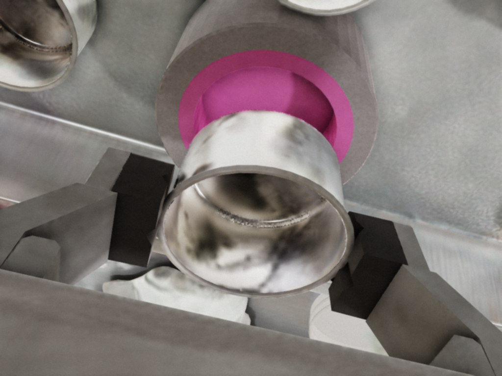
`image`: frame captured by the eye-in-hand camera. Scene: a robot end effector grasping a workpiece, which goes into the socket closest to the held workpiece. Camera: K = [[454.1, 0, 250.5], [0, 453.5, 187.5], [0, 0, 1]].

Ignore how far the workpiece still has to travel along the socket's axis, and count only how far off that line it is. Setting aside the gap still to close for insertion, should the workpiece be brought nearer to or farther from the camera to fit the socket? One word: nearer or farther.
farther

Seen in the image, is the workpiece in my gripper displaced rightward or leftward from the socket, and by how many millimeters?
Rightward, 0.7 mm

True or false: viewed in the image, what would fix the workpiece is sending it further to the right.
False

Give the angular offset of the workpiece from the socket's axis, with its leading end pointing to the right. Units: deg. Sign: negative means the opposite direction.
-1

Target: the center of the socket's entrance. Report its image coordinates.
(264, 131)

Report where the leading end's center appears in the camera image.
(261, 170)

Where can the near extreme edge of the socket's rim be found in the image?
(272, 66)

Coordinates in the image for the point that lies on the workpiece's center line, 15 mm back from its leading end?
(256, 213)

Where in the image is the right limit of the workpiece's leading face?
(337, 180)

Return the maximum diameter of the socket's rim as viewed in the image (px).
144

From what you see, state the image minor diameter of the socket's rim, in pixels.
116

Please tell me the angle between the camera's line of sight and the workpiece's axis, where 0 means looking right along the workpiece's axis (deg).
41

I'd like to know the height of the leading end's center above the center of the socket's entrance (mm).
21.2

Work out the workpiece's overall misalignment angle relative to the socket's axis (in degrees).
1
